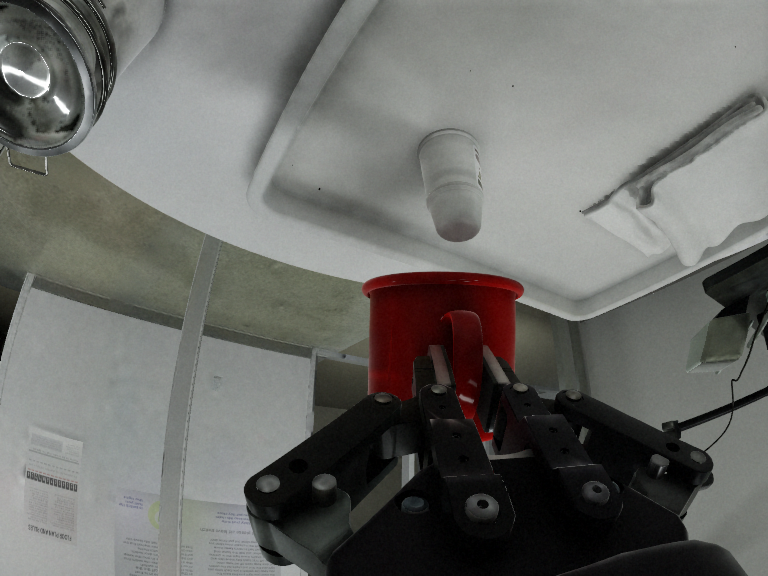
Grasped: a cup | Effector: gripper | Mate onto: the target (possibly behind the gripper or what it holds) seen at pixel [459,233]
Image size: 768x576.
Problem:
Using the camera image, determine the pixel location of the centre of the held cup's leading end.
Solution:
(442, 286)
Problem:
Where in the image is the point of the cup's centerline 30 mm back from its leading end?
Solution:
(442, 339)
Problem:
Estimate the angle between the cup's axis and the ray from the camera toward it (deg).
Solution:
79.8 deg
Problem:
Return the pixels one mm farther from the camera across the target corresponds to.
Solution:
0.9
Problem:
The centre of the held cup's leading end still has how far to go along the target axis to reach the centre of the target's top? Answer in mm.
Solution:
35 mm
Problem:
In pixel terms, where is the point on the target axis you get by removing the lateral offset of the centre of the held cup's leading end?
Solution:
(464, 284)
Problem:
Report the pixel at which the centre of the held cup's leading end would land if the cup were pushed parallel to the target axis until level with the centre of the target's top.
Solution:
(439, 235)
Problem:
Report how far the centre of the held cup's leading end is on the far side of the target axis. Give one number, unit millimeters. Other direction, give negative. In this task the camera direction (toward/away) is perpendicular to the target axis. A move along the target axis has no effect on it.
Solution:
1
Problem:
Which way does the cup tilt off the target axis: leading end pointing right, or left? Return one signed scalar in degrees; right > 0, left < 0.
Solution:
4.1
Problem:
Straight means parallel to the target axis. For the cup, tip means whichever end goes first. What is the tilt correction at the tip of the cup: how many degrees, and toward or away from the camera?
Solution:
16.1° away from the camera
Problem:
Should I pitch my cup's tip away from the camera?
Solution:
Yes.
